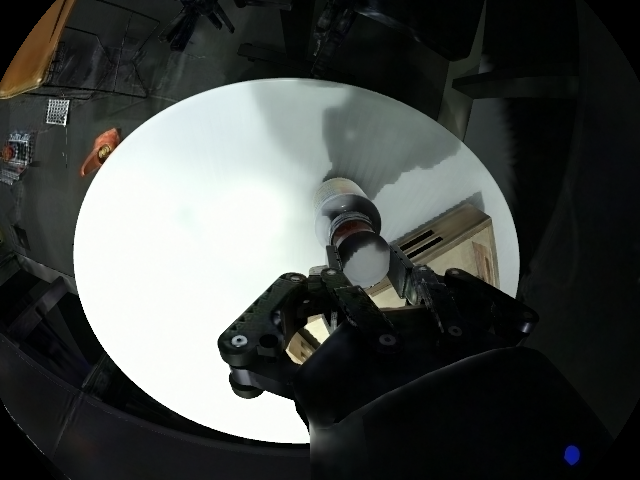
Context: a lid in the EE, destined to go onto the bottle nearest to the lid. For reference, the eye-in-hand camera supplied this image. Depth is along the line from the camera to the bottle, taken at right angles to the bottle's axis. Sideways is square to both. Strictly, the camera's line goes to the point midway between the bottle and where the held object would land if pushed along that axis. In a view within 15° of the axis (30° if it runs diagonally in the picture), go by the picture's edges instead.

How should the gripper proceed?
Swing the lid's tail end 7° to the left and 16° further from the camera, pivoting on its leading end. Shift the lid 8 mm nearer to the camera. Then push it straight on.
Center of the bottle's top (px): (354, 241)
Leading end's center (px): (360, 256)
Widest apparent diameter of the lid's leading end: 56 px
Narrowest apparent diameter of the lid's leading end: 53 px
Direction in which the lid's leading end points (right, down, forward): [-0.05, -0.15, 0.99]
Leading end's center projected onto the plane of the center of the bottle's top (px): (357, 250)
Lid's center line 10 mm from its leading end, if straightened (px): (363, 264)
